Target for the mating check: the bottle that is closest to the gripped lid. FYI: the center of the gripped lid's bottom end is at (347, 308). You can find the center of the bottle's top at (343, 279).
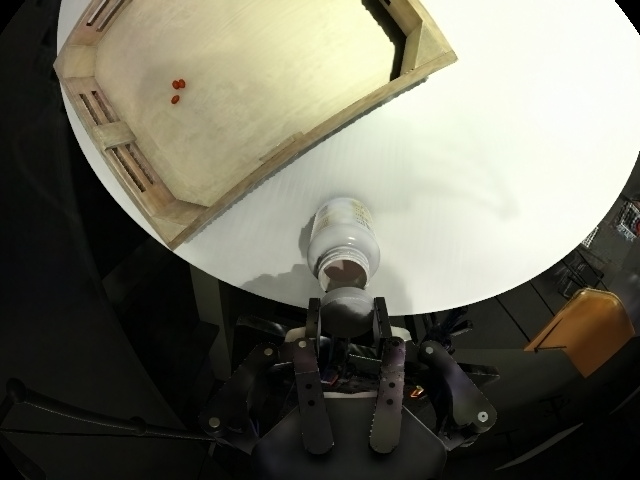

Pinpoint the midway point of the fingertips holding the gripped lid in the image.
(347, 307)
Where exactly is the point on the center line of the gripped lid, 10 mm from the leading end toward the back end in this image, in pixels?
(347, 318)
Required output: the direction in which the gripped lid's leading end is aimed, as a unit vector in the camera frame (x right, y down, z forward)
[0.06, -0.47, 0.88]
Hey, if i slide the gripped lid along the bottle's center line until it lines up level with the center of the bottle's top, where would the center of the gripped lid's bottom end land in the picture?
(347, 303)
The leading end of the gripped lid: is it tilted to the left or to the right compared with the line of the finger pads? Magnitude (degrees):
Right, 0.3°
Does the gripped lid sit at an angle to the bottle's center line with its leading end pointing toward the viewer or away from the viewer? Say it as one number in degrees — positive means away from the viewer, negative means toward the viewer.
-0.1
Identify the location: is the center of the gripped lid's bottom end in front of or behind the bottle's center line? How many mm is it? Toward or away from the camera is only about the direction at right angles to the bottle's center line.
Behind, 22.1 mm
